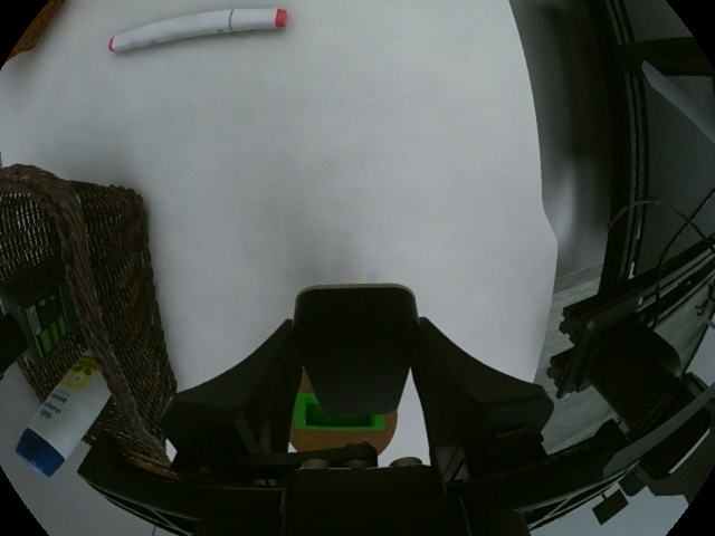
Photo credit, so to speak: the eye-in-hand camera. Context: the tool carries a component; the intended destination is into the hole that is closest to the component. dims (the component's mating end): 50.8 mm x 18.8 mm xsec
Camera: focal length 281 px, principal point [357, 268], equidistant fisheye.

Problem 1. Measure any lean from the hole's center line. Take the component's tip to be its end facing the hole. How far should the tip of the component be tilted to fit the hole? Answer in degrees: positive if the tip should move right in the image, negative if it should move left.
-8°
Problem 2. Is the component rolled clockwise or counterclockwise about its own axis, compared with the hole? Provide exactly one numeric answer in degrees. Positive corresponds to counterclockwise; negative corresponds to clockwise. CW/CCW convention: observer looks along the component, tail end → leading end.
-1
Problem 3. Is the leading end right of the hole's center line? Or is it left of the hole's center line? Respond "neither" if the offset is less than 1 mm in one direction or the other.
right
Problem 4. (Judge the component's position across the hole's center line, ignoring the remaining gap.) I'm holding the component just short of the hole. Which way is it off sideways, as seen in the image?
Right.
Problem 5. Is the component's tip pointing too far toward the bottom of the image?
Yes
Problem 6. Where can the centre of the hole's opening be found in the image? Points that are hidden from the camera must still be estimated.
[340, 412]
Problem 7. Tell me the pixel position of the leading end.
[359, 404]
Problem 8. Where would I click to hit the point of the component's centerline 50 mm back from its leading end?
[358, 373]
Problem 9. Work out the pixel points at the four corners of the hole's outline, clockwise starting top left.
[304, 396], [374, 398], [376, 426], [303, 425]
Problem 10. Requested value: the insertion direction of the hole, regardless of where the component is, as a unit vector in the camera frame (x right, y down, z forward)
[-0.11, 0.67, 0.73]
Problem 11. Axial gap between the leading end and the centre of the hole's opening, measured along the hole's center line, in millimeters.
Can't tell exactly from nearly end-on: probably 22 to 45 mm. A look from the side would help.
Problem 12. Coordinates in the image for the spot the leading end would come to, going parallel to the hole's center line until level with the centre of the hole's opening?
[354, 412]
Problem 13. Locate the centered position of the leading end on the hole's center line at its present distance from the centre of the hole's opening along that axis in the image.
[342, 403]
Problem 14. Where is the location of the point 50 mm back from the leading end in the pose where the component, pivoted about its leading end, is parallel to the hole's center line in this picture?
[370, 380]
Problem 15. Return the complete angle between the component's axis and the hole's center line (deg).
9°
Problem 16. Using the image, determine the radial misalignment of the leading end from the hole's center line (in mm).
12 mm
